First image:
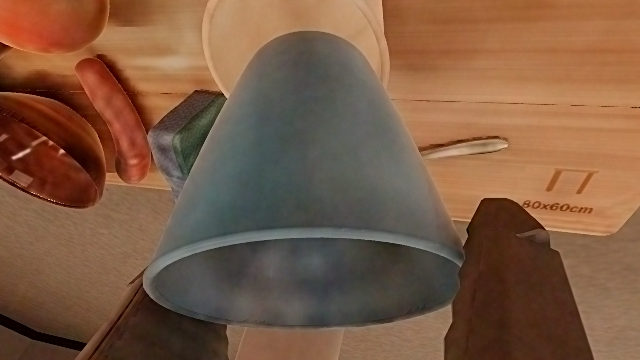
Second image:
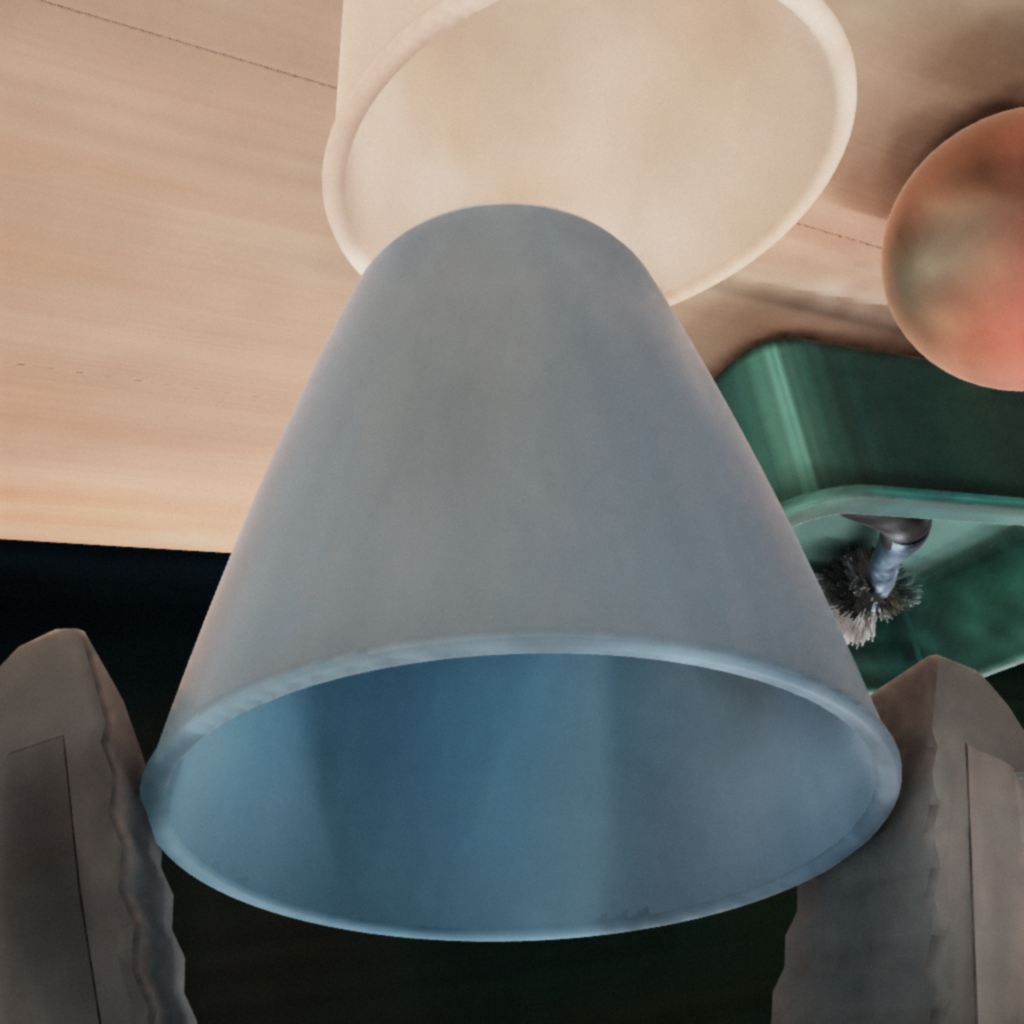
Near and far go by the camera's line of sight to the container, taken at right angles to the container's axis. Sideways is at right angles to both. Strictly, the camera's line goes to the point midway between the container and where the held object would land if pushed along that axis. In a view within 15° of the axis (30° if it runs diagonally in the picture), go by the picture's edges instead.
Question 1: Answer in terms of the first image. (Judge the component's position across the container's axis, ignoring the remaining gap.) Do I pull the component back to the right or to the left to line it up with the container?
left
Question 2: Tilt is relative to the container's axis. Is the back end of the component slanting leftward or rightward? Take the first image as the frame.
It slants rightward.
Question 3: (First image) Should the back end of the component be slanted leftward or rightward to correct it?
It should be slanted leftward.
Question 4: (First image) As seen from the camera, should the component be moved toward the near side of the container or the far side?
far
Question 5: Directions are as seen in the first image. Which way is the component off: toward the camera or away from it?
Toward the camera, 15.8 mm.
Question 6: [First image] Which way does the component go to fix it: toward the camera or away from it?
Away from the camera, 15.8 mm.
